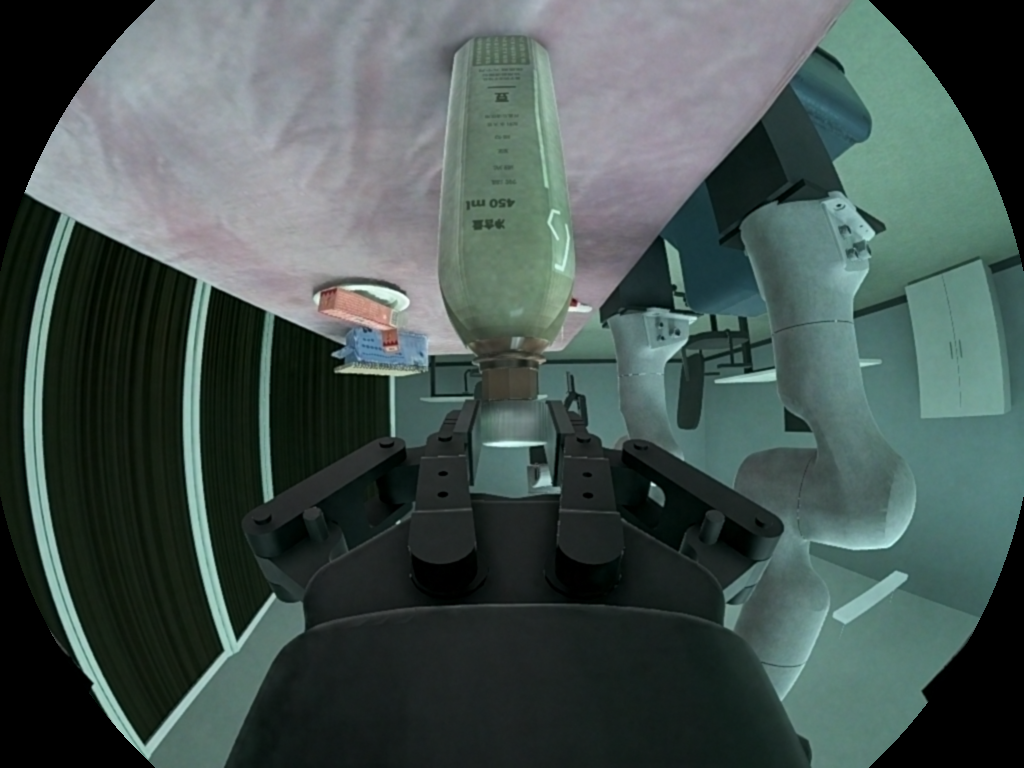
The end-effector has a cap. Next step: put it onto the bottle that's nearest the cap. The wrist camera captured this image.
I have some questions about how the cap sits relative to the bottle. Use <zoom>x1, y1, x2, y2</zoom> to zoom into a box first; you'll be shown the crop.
<zoom>440, 360, 550, 470</zoom>
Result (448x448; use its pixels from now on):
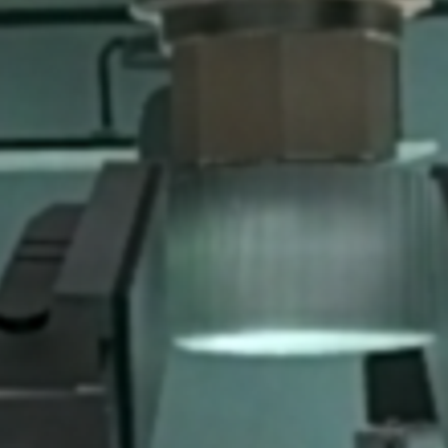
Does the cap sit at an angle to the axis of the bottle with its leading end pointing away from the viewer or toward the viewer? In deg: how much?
9 degrees away
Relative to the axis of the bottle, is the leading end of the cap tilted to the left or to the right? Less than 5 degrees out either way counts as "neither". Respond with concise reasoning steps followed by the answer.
Leading end at (302, 188)
10 mm back along its center line: (304, 283)
If it were straight, that would be at (305, 283)
The difference has a component of 1.2 px to the left
At about 9.64 px/mm, that's 1.2 / 9.64 = 0.1 mm
Its back end leans asin(0.1 / 10) = 1° that way, so its leading end points to the right
=> neither
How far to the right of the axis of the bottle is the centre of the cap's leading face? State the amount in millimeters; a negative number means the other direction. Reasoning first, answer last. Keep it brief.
Leading end at (302, 188), bottle at (285, 163)
Gap along the axis ≈ 2.6 mm
Pushed straight on, it lands at (301, 163)
Its miss has a component of 15.9 px to the right
Scale that way ≈ 9.56 px/mm
Offset = 15.9 / 9.56 = 1.7 mm
=> 1.7
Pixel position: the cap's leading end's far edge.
(302, 210)
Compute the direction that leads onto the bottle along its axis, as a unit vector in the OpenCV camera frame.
[-0.03, -1.00, 0.09]
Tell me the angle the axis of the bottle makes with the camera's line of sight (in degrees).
88
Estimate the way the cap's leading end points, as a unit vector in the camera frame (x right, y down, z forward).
[-0.01, -0.97, 0.23]
